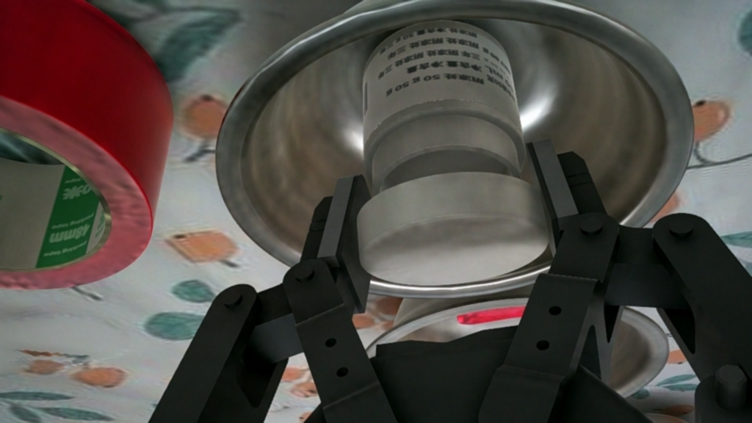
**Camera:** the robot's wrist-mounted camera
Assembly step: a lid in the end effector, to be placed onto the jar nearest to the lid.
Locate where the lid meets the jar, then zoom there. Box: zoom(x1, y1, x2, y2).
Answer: zoom(320, 80, 570, 330)
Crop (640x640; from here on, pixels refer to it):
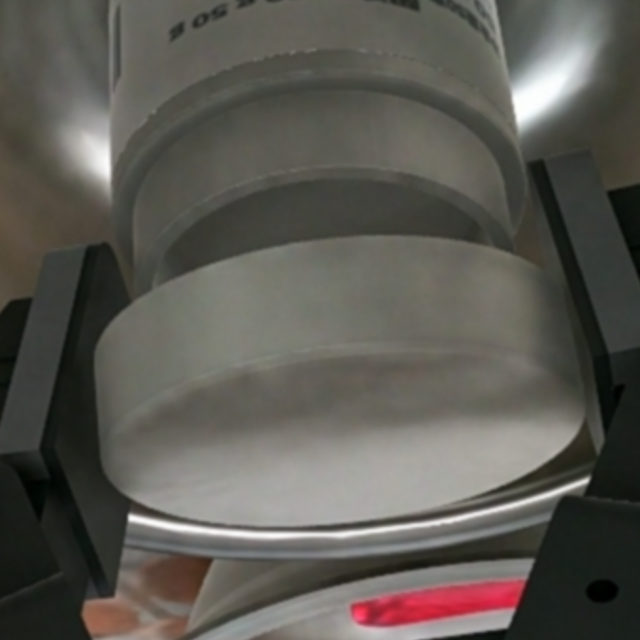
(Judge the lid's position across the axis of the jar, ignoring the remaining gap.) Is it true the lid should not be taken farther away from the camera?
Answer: No
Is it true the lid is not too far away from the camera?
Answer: Yes
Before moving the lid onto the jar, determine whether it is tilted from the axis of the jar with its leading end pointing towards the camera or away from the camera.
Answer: towards
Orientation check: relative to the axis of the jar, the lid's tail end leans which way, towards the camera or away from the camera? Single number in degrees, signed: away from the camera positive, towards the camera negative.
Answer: 12
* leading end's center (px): (329, 344)
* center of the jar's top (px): (325, 293)
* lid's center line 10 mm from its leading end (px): (339, 430)
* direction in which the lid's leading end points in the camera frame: [-0.07, -0.91, 0.41]
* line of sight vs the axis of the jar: 53°
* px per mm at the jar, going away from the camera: 5.4
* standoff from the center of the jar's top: 9.2 mm
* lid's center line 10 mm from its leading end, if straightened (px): (336, 421)
